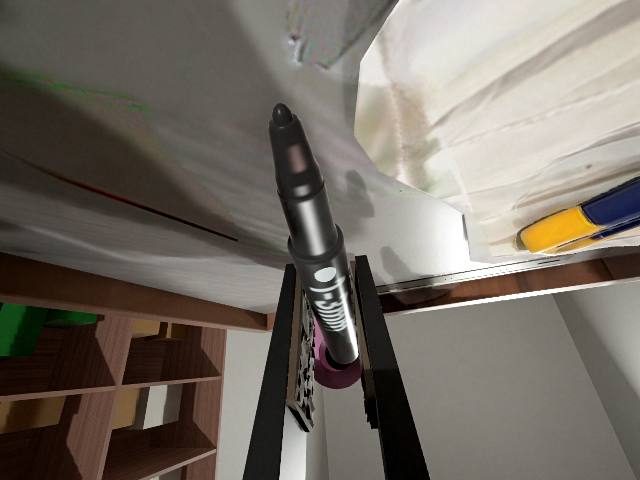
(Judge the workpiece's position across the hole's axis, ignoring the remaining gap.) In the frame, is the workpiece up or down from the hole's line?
It's up from the line in the frame.
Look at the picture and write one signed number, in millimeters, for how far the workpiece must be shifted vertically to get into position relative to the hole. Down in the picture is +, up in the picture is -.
+1.0 mm
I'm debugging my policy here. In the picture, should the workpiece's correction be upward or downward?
Downward
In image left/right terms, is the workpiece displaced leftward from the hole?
No
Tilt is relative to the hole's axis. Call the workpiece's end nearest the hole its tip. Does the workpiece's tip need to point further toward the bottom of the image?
No
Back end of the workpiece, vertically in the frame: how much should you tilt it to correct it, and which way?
16°, down
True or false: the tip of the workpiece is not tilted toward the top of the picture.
True
